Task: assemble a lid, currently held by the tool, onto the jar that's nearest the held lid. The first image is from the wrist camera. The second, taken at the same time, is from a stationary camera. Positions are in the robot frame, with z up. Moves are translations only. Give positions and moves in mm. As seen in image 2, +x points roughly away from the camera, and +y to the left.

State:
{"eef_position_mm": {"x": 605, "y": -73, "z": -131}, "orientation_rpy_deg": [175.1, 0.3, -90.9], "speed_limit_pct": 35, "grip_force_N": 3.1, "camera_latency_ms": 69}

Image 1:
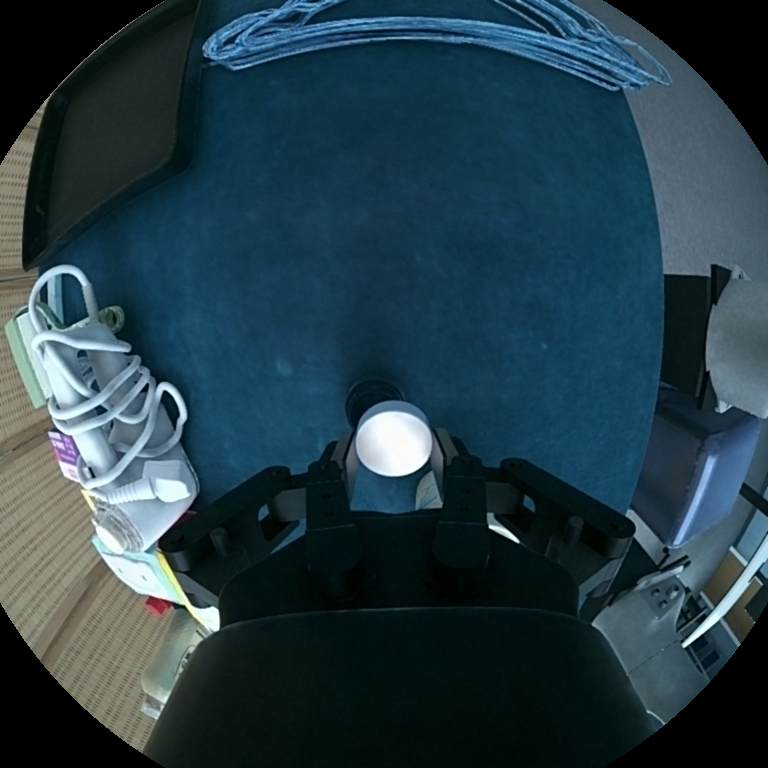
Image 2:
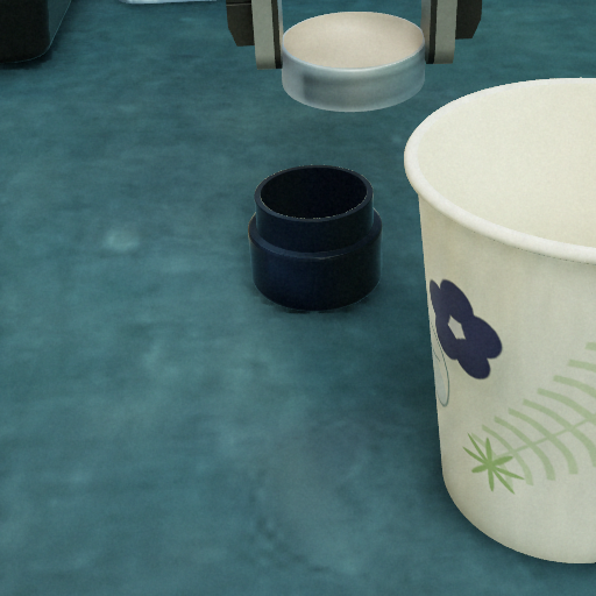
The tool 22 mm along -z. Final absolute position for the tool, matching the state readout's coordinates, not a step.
{"x": 605, "y": -73, "z": -153}
